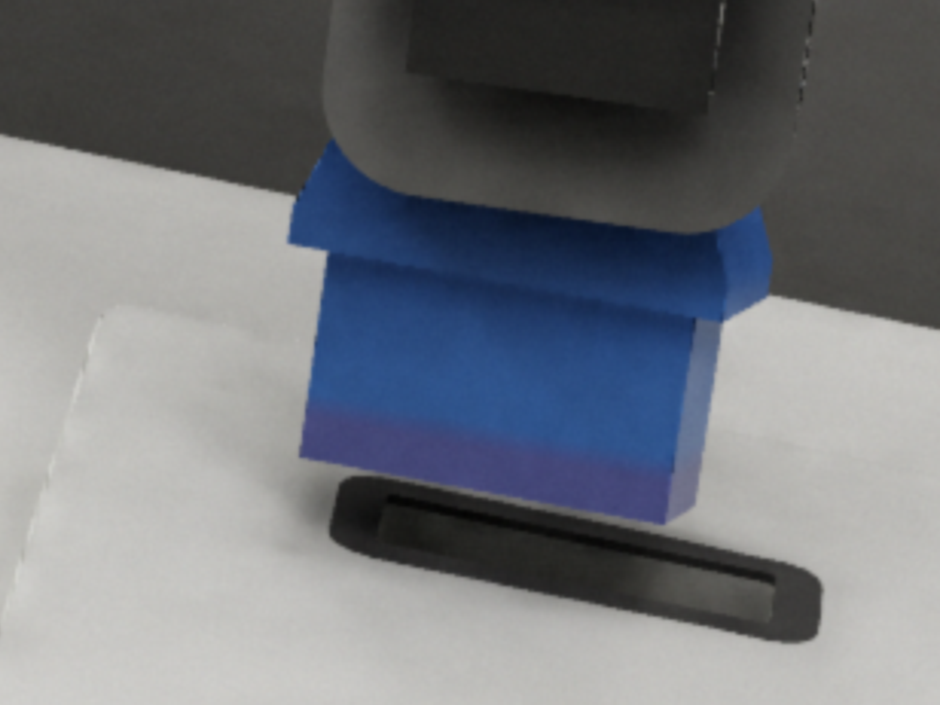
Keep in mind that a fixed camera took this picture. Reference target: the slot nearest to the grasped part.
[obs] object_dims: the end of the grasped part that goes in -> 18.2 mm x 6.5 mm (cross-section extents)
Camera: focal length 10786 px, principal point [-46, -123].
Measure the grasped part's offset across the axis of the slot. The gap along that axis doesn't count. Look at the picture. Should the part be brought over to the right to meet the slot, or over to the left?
right
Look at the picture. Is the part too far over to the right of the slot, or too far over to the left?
left
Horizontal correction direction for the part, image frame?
right
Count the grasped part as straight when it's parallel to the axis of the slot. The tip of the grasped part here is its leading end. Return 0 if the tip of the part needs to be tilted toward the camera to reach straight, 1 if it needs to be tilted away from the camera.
1
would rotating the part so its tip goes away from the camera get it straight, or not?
yes
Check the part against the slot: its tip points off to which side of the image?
Right
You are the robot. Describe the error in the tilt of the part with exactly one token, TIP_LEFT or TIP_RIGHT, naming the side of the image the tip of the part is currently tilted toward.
TIP_RIGHT
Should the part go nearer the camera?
No
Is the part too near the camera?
Yes
